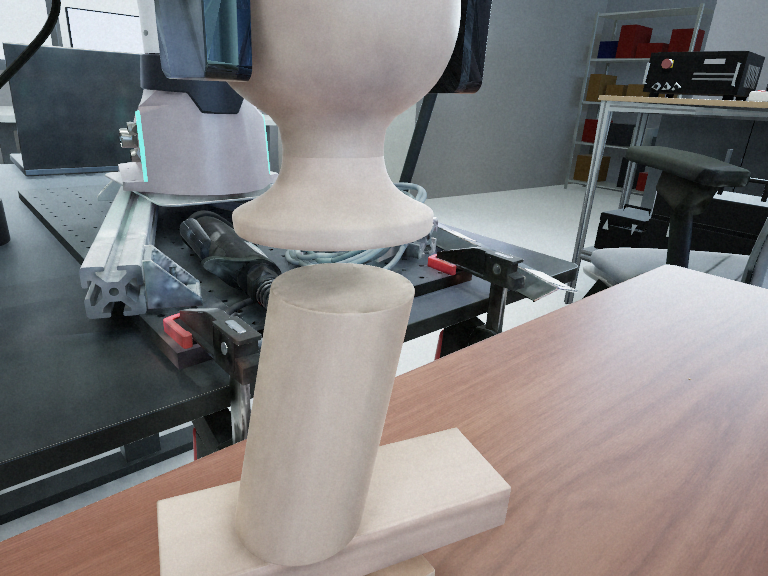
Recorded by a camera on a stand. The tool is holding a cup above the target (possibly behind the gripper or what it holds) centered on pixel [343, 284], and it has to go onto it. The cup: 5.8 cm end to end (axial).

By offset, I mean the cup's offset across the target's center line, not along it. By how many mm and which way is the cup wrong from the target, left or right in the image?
2 mm left
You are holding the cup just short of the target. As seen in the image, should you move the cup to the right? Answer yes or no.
Yes
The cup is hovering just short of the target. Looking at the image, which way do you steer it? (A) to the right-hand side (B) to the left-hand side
A
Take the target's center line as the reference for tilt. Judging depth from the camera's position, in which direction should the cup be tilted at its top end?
Toward the camera's position
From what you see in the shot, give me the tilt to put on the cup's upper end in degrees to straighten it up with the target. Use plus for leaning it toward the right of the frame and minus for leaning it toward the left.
2°
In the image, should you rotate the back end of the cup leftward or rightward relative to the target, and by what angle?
Rightward, 2°
